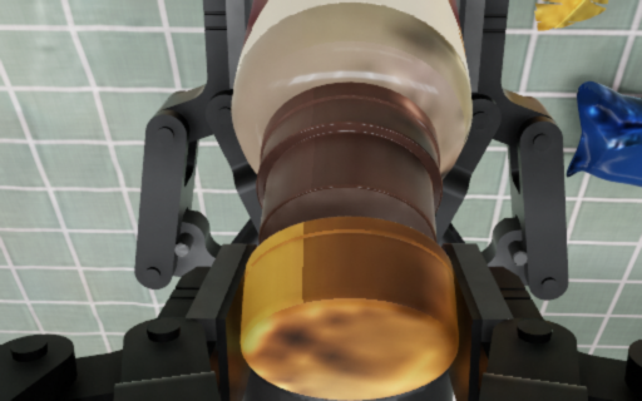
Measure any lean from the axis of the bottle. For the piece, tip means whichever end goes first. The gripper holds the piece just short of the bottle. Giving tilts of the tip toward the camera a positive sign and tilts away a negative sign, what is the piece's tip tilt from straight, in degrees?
+5°

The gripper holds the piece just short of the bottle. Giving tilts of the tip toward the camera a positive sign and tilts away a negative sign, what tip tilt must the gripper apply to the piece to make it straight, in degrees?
-5°

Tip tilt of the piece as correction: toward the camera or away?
As correction, the tip should be tilted 5° away from the camera.

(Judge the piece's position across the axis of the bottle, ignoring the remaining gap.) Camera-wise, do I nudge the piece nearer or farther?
nearer

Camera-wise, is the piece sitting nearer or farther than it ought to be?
farther

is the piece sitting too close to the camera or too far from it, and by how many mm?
too far from the camera, 3.2 mm
